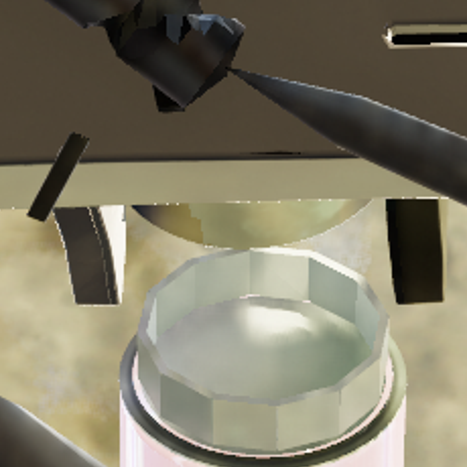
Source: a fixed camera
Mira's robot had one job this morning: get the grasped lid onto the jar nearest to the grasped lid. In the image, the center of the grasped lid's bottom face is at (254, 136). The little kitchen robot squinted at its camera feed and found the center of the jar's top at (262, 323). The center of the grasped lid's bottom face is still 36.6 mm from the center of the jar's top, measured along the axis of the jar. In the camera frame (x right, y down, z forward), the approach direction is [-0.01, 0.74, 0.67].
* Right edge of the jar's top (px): (388, 325)
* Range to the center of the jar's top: 84.2 cm
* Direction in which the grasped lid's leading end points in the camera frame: [0.07, 0.61, 0.79]
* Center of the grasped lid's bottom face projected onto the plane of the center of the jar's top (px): (253, 332)

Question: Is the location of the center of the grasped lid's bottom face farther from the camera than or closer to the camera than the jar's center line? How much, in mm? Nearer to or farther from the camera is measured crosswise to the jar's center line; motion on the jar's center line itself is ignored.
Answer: 2.0 mm closer

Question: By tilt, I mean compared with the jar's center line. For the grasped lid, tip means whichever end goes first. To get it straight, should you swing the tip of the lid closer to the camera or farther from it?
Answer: closer

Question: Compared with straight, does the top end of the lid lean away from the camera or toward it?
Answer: toward
